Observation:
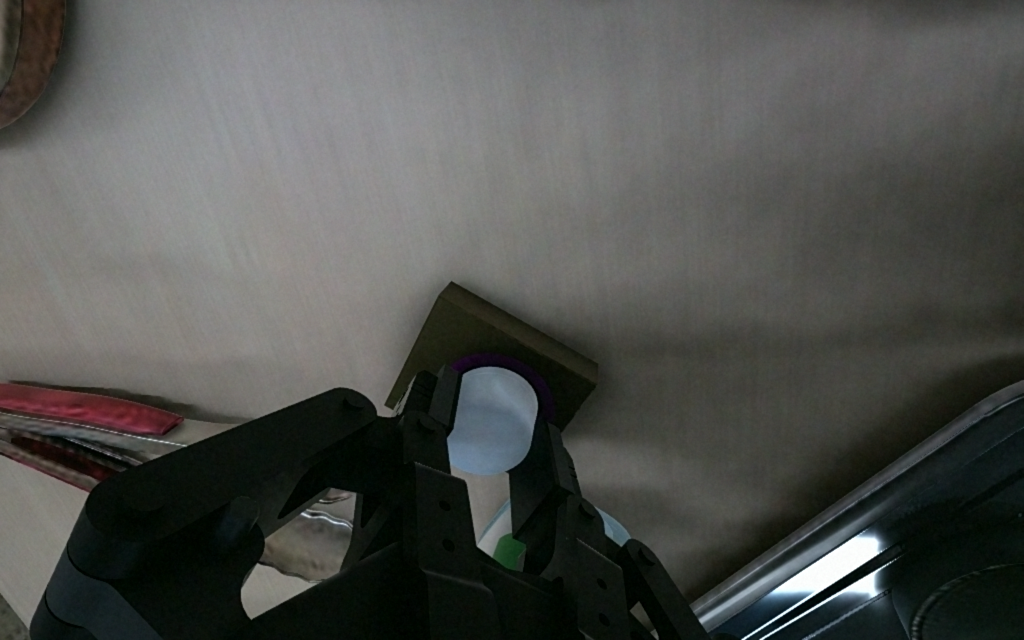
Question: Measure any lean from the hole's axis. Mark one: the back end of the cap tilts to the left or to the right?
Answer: right

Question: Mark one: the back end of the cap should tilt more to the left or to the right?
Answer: left

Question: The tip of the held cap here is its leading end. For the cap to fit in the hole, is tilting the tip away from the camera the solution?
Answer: Yes

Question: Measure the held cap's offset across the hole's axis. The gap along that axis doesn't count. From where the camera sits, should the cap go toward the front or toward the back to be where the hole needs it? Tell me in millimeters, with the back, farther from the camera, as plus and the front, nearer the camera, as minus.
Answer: +4.0 mm

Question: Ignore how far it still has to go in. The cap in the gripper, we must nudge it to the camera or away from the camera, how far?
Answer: Away from the camera, 4.0 mm.

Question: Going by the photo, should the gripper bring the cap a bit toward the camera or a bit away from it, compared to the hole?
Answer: A bit away from the camera, 4.0 mm.
